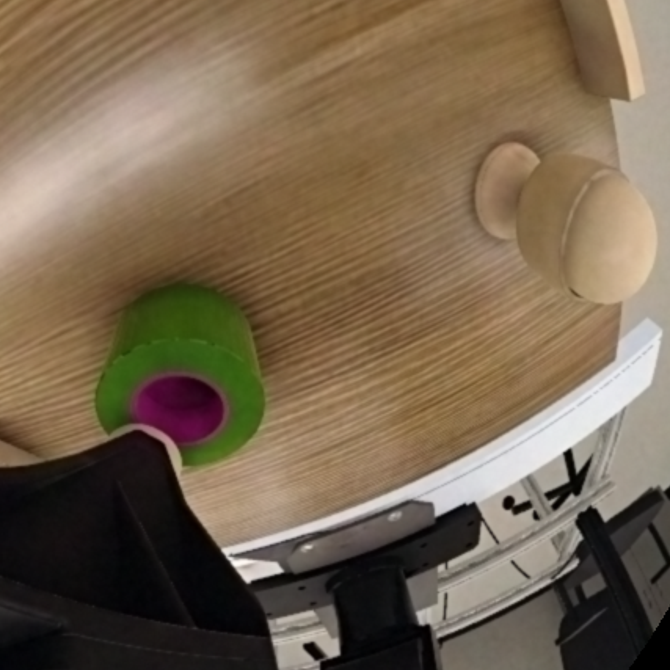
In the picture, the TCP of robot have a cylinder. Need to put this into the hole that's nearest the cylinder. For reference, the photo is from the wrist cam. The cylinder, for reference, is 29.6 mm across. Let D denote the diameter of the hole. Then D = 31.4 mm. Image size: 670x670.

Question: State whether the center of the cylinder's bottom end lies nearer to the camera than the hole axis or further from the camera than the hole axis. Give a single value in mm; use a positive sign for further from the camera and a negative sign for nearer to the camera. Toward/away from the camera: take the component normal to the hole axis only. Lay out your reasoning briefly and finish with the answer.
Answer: Leading end at (142, 459), hole at (179, 411)
Gap along the axis ≈ 7.5 mm
Pushed straight in, it lands at (144, 444)
Its miss has a component of 35.9 px further from the camera
Scale that way ≈ 1.97 px/mm
Offset = 35.9 / 1.97 = 18.2 mm
=> +18.2

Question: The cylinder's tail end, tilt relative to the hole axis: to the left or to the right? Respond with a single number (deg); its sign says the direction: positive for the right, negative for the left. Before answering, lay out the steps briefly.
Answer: Leading end at (142, 459)
10 mm back along its center line: (134, 473)
If it were straight, that would be at (139, 480)
The difference has a component of 5.5 px to the left
At about 2.92 px/mm, that's 5.5 / 2.92 = 1.9 mm
Its tail end leans asin(1.9 / 10) = 11° that way, so its leading end points to the right
=> -11

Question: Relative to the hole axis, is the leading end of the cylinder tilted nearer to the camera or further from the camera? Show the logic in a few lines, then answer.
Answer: Leading end at (142, 459)
10 mm back along its center line: (134, 473)
If it were straight, that would be at (139, 480)
The difference has a component of 4.8 px nearer to the camera
At about 1.81 px/mm, that's 4.8 / 1.81 = 2.7 mm
Its tail end leans asin(2.7 / 10) = 16° that way, so its leading end points further from the camera
=> further
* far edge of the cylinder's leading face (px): (137, 490)
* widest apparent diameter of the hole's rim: 88 px
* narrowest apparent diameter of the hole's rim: 66 px
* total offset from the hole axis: 21.4 mm
